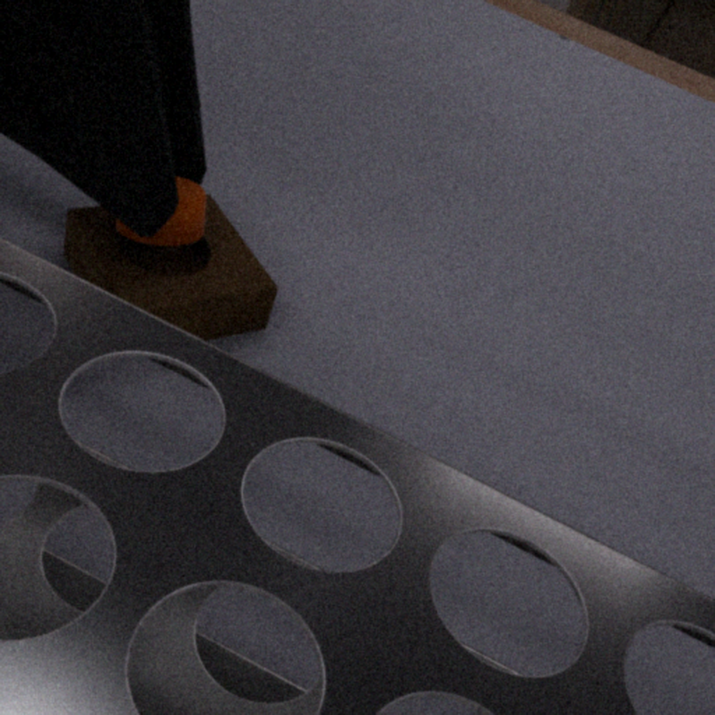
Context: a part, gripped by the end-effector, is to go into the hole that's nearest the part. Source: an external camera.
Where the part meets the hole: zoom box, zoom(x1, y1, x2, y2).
zoom(50, 140, 260, 350)
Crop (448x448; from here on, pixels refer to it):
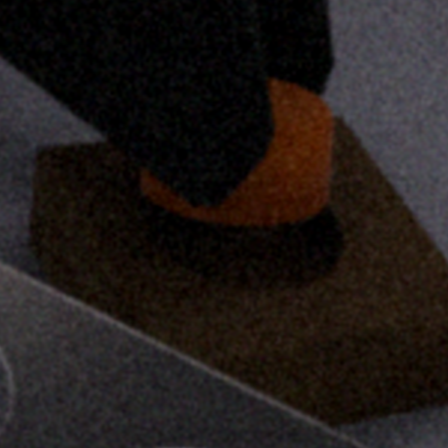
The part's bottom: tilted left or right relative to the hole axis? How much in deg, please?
right, 7°
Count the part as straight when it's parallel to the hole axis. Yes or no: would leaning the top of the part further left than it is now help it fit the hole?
no
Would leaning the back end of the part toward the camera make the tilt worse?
No
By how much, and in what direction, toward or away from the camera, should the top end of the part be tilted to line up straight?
15° toward the camera
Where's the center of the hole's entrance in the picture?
(245, 225)
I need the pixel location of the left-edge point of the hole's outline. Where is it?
(144, 205)
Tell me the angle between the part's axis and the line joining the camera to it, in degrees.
69°
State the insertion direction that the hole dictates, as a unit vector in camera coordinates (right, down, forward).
[-0.28, 0.70, 0.65]
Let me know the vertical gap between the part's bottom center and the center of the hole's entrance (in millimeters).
4.5 mm
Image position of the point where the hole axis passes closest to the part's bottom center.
(250, 195)
